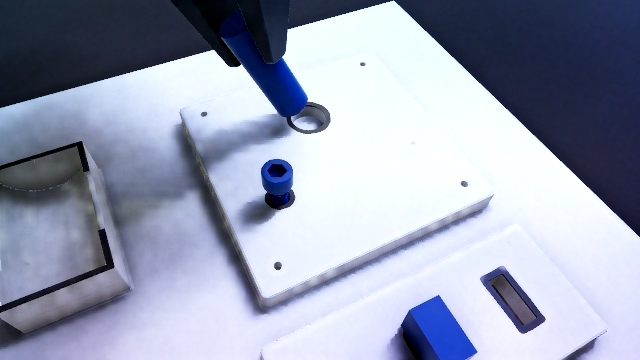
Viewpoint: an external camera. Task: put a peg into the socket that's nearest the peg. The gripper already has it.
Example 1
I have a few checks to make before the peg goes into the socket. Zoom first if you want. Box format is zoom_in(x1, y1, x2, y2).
zoom_in(210, 20, 370, 180)
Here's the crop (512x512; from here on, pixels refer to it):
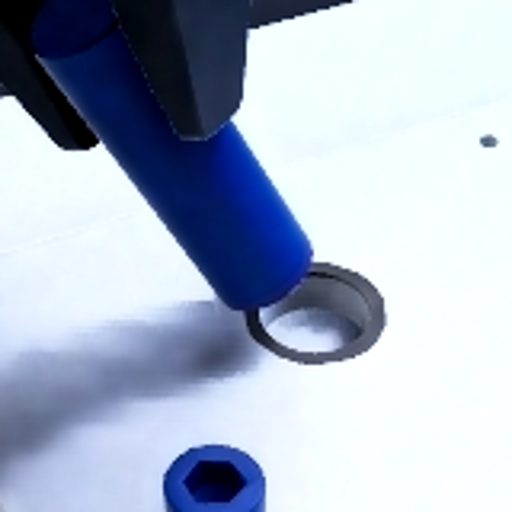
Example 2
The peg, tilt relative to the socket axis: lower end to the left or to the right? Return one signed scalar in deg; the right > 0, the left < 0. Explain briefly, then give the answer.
Lower end at (266, 270)
30 mm back along its center line: (163, 124)
If it were straight, that would be at (262, 104)
The difference has a component of 99.5 px to the left
At about 7.6 px/mm, that's 99.5 / 7.6 = 13.1 mm
Its upper end leans asin(13.1 / 30) = 26° that way, so its lower end points to the right
So: 26
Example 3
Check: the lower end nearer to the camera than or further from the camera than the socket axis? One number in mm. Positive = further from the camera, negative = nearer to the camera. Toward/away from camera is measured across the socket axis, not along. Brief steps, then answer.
Lower end at (266, 270), socket at (314, 311)
Gap along the axis ≈ 9.4 mm
Pushed straight in, it lands at (267, 315)
Its miss has a component of 3.9 px nearer to the camera
Scale that way ≈ 4.7 px/mm
Offset = 3.9 / 4.7 = 0.8 mm
So: -0.8
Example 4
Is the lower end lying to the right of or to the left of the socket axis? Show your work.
Lower end at (266, 270), socket at (314, 311)
Gap along the axis ≈ 9.4 mm
Pushed straight in, it lands at (267, 315)
Its miss has a component of 47.7 px to the left
Scale that way ≈ 6.5 px/mm
Offset = 47.7 / 6.5 = 7.3 mm
So: left
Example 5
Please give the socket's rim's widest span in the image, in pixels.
111 px
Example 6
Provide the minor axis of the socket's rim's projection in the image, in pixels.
80 px
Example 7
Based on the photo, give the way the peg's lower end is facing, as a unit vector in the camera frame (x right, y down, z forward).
[0.41, 0.52, 0.75]
